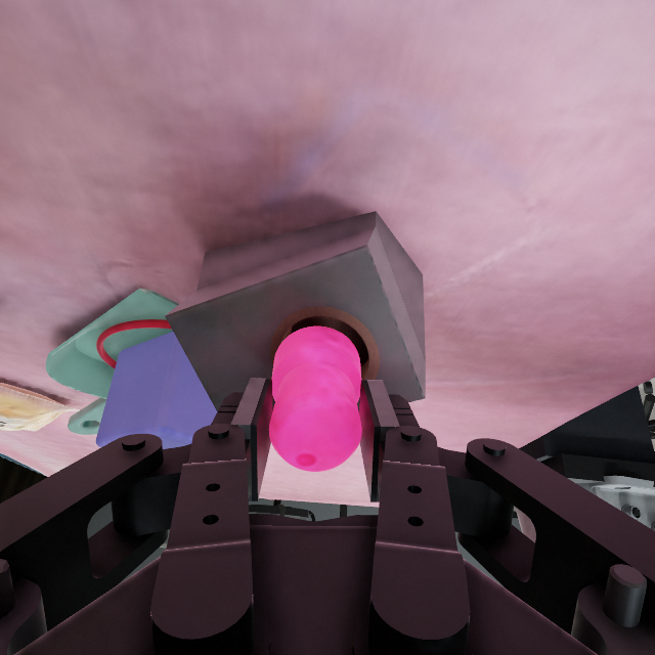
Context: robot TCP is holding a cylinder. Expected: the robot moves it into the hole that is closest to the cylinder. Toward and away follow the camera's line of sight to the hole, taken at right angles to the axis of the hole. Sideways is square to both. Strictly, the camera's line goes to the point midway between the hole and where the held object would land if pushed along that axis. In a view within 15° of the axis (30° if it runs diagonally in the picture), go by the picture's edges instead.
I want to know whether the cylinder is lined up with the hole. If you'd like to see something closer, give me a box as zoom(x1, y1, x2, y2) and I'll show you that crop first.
zoom(200, 290, 400, 490)
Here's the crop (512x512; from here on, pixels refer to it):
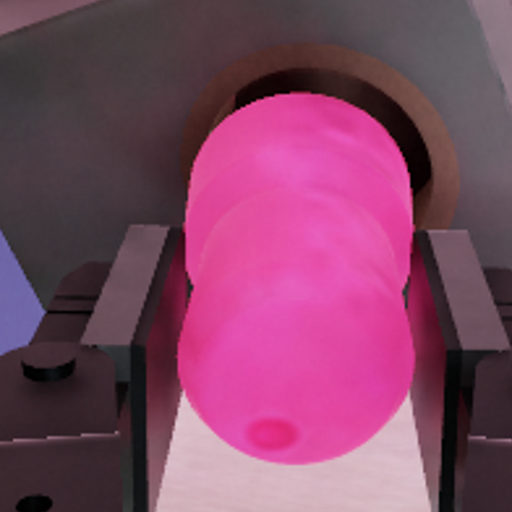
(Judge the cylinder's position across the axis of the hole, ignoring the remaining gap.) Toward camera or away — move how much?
0.8 mm toward the camera.
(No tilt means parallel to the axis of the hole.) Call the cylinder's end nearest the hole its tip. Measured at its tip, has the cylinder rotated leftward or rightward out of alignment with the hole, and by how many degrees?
Leftward, 10°
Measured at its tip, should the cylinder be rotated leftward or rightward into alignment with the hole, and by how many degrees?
Rightward, 10°
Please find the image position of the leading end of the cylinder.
(300, 186)
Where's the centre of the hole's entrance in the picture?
(317, 174)
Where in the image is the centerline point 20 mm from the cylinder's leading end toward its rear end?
(298, 257)
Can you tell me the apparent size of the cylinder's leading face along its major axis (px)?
215 px
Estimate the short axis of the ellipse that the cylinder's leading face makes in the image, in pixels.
188 px
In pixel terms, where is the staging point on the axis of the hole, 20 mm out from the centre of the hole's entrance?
(289, 240)
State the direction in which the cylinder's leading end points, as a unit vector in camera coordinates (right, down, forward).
[-0.01, -0.42, 0.91]
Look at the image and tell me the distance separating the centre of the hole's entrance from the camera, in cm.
19.1 cm
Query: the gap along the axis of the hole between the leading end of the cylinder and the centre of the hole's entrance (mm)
4.1 mm
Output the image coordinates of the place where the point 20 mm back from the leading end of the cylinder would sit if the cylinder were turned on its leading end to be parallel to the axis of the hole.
(270, 255)
